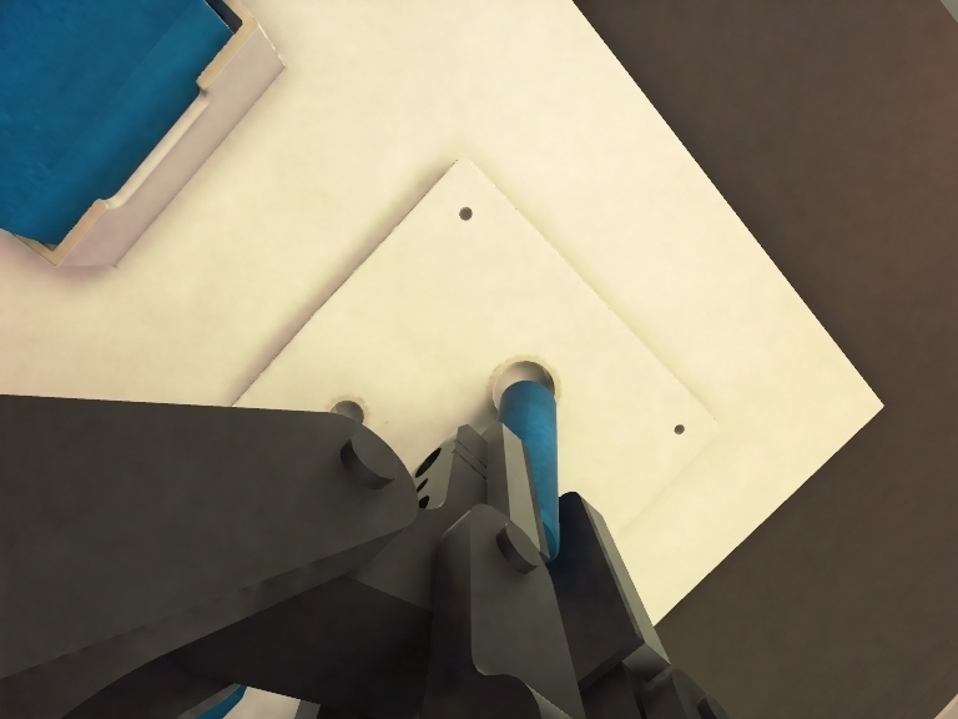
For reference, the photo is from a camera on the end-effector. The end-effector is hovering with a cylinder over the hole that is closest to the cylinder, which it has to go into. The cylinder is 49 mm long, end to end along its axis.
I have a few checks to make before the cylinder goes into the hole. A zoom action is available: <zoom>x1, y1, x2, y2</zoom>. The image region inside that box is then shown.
<zoom>460, 340, 590, 470</zoom>
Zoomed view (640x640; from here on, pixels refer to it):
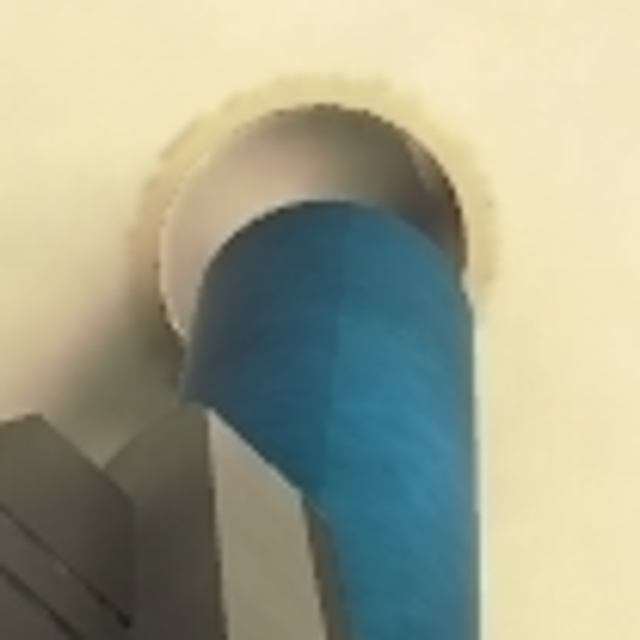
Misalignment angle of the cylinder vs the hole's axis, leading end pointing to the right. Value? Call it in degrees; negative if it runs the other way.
16
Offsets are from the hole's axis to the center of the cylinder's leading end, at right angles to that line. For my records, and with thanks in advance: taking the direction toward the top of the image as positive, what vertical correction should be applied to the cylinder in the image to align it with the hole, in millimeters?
+2 mm
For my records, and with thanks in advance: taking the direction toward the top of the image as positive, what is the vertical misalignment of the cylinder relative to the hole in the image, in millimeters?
-2 mm
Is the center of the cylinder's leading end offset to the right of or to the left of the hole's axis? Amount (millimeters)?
0 mm
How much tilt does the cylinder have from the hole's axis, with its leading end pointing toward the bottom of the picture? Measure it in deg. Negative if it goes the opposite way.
-11
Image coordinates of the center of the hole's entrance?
(313, 257)
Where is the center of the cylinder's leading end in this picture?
(335, 322)
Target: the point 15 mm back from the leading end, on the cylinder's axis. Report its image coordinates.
(319, 472)
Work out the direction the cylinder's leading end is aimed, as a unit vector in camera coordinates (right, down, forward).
[0.15, -0.40, 0.90]
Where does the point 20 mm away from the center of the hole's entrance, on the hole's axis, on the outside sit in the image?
(409, 377)
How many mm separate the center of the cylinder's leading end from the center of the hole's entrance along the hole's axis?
5 mm
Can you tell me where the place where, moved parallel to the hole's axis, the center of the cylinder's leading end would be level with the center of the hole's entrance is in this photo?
(314, 295)
